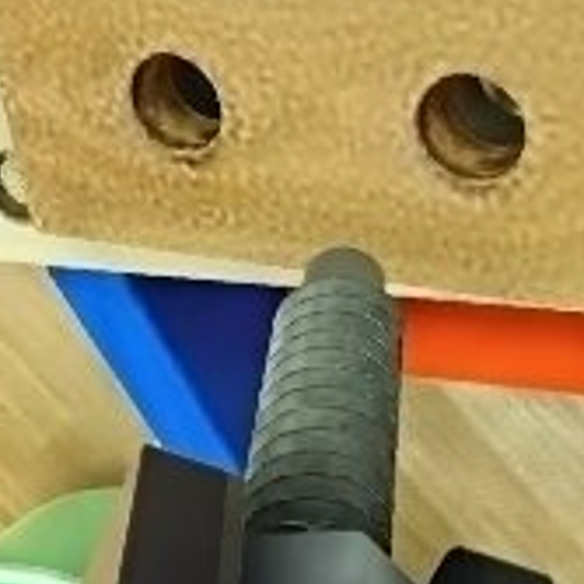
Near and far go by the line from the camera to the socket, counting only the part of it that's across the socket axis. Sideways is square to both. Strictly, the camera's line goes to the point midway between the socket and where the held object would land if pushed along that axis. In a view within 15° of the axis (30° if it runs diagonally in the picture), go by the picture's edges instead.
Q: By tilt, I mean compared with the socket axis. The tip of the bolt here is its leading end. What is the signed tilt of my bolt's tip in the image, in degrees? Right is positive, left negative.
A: -18°

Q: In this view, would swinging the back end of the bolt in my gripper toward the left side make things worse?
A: No
